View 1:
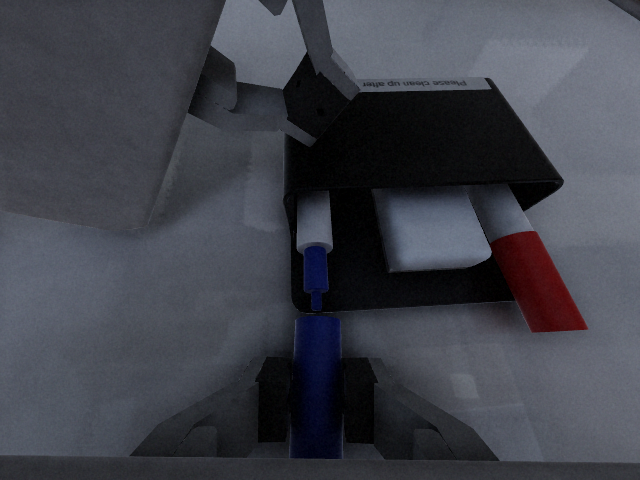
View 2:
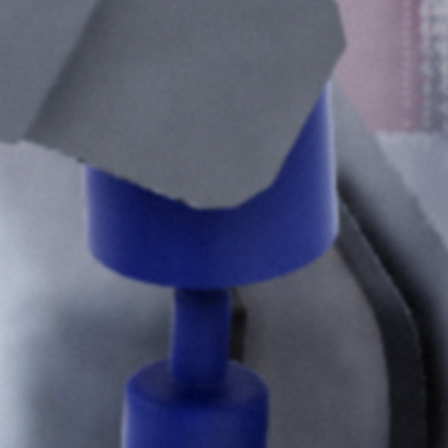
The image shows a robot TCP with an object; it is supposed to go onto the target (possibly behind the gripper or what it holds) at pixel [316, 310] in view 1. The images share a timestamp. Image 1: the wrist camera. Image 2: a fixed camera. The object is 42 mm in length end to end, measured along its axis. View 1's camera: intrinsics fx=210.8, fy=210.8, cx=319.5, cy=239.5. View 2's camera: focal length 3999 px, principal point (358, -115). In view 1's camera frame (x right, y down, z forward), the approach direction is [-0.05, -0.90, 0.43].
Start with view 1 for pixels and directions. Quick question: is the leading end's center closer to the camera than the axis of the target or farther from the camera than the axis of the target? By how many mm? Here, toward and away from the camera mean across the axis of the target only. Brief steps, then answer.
View 1: leading end at (318, 321), target at (316, 310)
View 2: leading end at (211, 230), target at (203, 283)
Let g be the gap along the axis, d the offset away from view 1's camera, and s the offset to the right in view 1
s ≈ 0.3 mm
In view 1 it looks 4.2 mm out along the axis: 0.99 g + 0.12 d = 4.2
In view 2 it looks 0.4 mm across the axis (right is positive): 0.98 d - 0.22 s = 0.4
Solving: g = 4.2 mm, d = 0.5 mm
So: Farther, 0.5 mm
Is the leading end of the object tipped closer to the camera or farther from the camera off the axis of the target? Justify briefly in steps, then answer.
If it were straight, the object would be seen about 86° from end-on
It's seen about 79° from end-on
Its rear end leans 86 - 79 = 7° closer to the camera, so its leading end points farther from the camera
So: Farther
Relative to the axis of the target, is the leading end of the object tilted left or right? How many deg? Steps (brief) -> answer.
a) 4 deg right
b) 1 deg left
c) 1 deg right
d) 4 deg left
Leading end at (318, 321)
30 mm back along its center line: (316, 413)
If it were straight, that would be at (322, 410)
The difference has a component of 5.7 px left
At about 2.86 px/mm, that's 5.7 / 2.86 = 2.0 mm
Its rear end leans asin(2.0 / 30) = 4° that way, so its leading end points right
So: a
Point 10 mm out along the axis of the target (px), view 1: (318, 336)
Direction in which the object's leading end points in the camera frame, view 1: [0.01, -0.85, 0.53]
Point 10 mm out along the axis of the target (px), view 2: (211, 159)
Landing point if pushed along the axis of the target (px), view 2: (208, 282)
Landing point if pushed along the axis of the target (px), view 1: (317, 310)
